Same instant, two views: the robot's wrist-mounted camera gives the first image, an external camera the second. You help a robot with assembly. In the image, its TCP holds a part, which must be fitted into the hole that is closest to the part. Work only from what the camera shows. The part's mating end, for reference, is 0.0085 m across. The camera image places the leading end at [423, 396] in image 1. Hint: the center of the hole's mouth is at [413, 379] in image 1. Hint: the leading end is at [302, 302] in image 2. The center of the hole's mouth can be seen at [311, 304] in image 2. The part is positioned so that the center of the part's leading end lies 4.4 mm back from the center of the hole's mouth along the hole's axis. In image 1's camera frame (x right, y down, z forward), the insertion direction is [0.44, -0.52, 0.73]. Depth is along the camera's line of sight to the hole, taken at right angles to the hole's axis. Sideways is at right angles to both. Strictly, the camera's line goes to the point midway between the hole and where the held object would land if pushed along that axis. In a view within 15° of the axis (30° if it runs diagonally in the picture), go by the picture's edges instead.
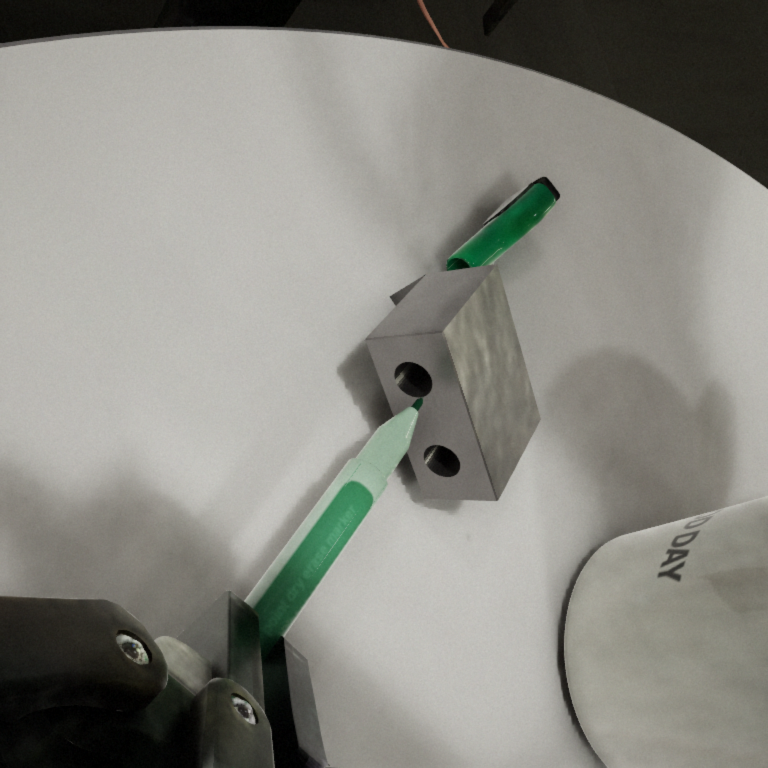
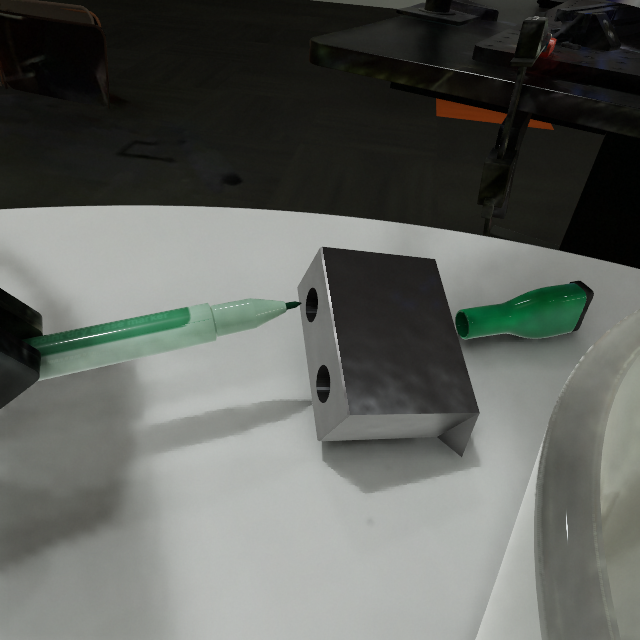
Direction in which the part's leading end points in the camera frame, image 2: [0.93, -0.21, 0.29]
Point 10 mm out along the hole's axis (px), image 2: [278, 302]

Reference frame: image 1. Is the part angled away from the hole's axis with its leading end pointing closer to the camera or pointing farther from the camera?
Closer

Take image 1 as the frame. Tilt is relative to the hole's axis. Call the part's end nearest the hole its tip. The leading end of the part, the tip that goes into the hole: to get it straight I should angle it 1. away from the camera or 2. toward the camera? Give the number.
1
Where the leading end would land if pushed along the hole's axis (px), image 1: [430, 386]
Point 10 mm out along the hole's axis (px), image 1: [395, 402]
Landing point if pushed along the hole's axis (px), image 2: [317, 303]
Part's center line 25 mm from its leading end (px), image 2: [211, 322]
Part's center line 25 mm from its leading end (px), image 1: [367, 474]

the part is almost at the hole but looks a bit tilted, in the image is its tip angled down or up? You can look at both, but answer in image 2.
its tip is angled up.
